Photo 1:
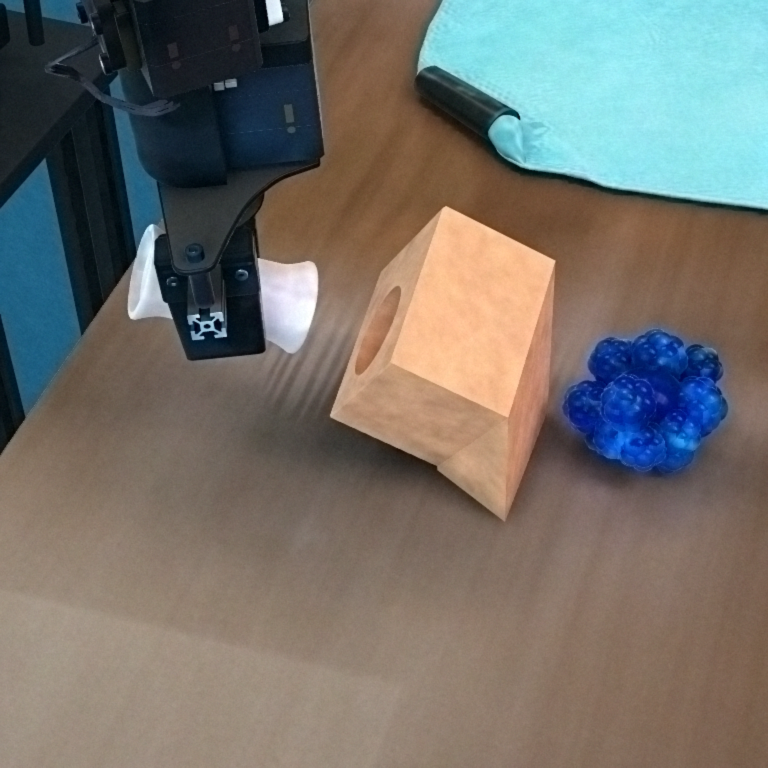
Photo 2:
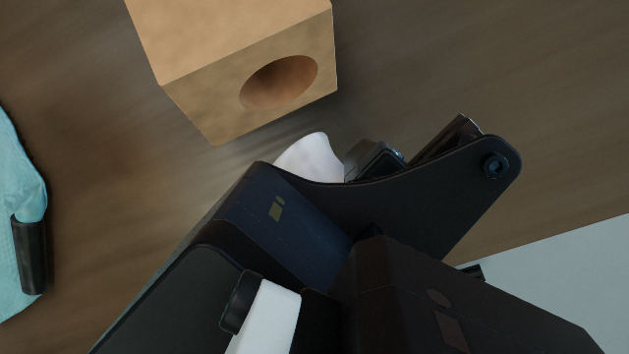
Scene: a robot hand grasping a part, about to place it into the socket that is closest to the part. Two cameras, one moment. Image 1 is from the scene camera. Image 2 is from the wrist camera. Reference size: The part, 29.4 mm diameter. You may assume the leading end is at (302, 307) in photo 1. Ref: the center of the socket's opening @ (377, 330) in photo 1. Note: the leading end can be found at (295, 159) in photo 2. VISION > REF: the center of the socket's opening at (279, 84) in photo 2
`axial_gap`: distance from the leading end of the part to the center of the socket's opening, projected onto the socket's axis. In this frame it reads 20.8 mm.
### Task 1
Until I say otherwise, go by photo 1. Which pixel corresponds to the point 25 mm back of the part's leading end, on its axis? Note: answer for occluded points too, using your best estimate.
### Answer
(226, 290)
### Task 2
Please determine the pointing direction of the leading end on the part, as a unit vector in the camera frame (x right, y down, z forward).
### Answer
[0.93, 0.20, 0.32]
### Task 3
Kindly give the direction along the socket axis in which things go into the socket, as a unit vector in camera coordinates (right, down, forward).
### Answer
[0.88, 0.41, 0.22]
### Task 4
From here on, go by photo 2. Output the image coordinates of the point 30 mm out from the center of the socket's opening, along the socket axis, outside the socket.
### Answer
(316, 157)
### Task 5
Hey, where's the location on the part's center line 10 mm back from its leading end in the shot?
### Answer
(312, 178)
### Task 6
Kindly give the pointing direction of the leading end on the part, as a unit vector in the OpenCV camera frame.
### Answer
[-0.63, -0.72, 0.28]
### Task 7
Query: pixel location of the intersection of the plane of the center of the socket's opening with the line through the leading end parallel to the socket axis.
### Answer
(273, 114)
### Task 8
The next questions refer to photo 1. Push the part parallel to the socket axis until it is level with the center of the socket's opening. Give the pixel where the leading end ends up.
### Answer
(361, 335)
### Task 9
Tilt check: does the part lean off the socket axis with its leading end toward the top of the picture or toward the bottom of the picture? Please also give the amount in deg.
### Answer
12.1° up
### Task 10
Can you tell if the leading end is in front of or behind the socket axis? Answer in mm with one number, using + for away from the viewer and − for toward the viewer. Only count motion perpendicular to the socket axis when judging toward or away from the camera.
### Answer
19.6
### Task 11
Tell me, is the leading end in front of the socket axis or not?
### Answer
no
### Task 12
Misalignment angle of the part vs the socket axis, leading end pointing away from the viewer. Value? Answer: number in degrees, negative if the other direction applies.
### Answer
7.0
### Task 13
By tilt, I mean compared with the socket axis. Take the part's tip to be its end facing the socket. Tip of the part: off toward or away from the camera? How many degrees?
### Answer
Away, 7.0°
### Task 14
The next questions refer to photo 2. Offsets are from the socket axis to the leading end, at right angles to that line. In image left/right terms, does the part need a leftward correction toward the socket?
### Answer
No
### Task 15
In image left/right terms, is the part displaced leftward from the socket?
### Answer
Yes
